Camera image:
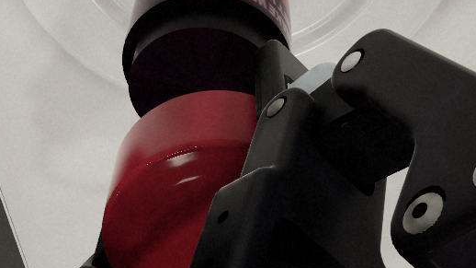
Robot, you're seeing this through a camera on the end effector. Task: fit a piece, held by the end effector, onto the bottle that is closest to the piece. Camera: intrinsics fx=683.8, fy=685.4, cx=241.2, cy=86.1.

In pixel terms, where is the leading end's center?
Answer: [217, 179]
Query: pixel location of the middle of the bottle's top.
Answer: [204, 91]
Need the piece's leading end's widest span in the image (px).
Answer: 206 px
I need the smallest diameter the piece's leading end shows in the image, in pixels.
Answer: 167 px
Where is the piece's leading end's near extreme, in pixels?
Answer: [225, 89]
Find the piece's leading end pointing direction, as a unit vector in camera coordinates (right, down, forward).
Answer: [-0.04, -0.48, 0.87]
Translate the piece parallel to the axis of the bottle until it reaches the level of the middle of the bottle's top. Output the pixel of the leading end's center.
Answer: [223, 99]
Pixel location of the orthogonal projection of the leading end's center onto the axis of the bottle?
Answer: [195, 171]
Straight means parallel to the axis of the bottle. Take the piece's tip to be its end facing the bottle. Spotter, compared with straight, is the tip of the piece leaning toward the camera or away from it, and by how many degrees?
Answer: Away from the camera, 8.6°
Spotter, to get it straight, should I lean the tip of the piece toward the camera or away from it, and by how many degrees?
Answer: Toward the camera, 8.6°
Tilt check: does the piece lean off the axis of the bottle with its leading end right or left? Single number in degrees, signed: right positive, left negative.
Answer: -3.0
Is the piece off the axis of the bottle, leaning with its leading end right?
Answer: no
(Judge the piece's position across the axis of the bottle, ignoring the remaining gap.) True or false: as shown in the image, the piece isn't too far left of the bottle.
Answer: True
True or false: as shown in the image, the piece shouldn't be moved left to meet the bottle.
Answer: False
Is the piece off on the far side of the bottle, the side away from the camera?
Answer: Yes
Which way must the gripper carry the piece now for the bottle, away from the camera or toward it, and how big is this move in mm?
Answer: Toward the camera, 2 mm.
